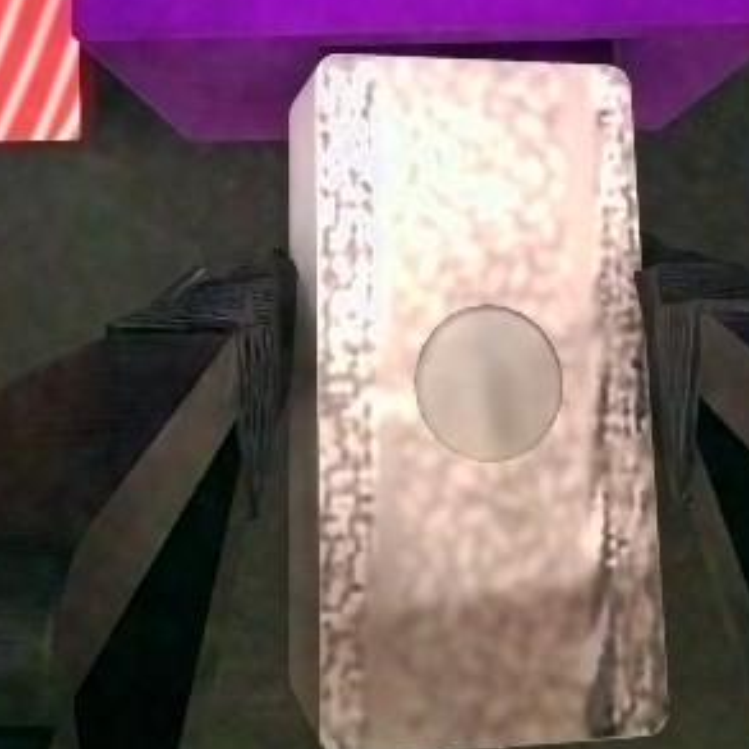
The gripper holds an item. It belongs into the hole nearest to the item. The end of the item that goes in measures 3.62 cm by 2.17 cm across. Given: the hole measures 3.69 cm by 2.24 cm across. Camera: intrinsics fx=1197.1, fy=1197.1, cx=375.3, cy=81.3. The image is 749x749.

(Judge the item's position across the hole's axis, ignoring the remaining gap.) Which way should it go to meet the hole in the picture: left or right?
Right
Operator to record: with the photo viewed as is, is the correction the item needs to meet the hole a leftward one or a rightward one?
Rightward
